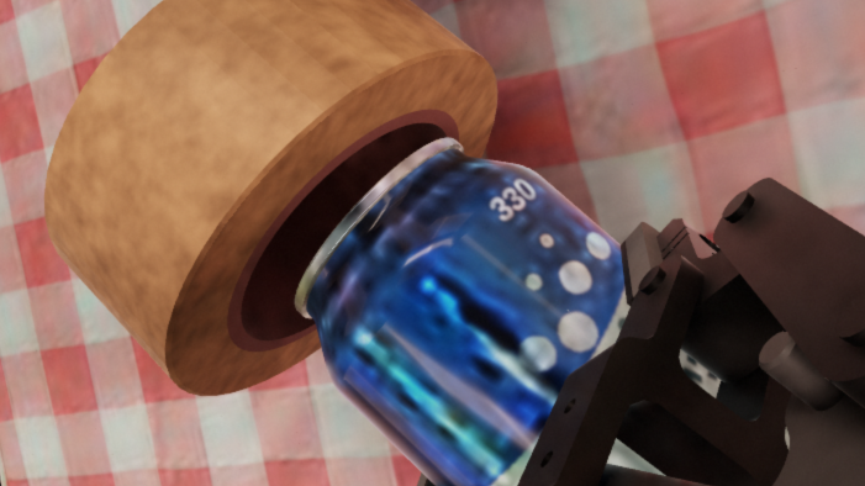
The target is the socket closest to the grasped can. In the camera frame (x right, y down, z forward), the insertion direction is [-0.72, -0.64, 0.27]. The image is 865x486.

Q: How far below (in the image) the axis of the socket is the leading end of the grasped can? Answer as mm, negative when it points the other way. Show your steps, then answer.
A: Leading end at (378,226), socket at (353,236)
Gap along the axis ≈ 6.6 mm
Pushed straight in, it lands at (358,208)
Its miss has a component of 24.7 px toward the top of the picture
Scale that way ≈ 4.13 px/mm
Offset = 24.7 / 4.13 = 6.0 mm
=> -6.0

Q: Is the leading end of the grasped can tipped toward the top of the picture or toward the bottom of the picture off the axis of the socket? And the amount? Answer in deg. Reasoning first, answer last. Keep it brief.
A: Leading end at (378,226)
50 mm back along its center line: (538,372)
If it were straight, that would be at (538,371)
The difference has a component of 0.7 px toward the bottom of the picture
At about 4.53 px/mm, that's 0.7 / 4.53 = 0.2 mm
Its rear end leans asin(0.2 / 50) = 0° that way
=> 0°

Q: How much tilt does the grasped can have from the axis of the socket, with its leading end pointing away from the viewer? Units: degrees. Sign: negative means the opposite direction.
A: -7

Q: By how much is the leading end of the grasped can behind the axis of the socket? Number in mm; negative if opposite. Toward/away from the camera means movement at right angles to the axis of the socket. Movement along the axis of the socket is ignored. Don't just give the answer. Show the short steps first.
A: Leading end at (378,226), socket at (353,236)
Gap along the axis ≈ 6.6 mm
Pushed straight in, it lands at (358,208)
Its miss has a component of 14.7 px toward the viewer
Scale that way ≈ 1.56 px/mm
Offset = 14.7 / 1.56 = 9.4 mm
=> -9.4

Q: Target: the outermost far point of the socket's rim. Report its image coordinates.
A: (386,264)

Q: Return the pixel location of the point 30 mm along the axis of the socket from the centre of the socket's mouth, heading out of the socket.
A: (439,316)

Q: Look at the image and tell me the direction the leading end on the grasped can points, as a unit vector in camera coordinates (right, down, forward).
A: [-0.73, -0.66, 0.15]

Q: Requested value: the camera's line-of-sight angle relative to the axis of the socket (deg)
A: 68
